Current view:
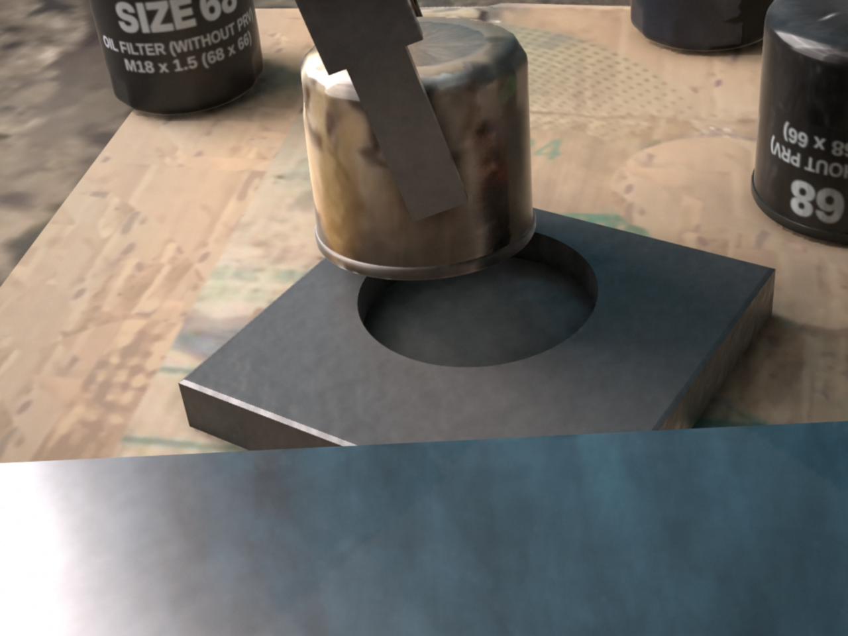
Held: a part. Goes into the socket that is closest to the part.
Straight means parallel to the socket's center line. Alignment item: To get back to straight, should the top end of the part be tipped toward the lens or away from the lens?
The top end should be tipped 7° toward the lens.
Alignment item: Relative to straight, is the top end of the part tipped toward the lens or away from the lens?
The top end is tipped 7° away from the lens.
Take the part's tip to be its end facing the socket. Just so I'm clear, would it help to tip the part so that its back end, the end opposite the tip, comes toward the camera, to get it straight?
Yes
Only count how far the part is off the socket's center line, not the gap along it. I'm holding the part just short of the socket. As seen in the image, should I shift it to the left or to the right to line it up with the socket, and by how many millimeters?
To the right, 14 mm
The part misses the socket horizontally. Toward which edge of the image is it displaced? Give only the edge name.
left
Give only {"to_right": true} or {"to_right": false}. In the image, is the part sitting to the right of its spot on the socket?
{"to_right": false}
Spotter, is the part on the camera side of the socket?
No
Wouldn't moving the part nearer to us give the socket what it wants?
Yes
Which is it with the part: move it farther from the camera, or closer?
Move it closer to the camera, 17 mm.
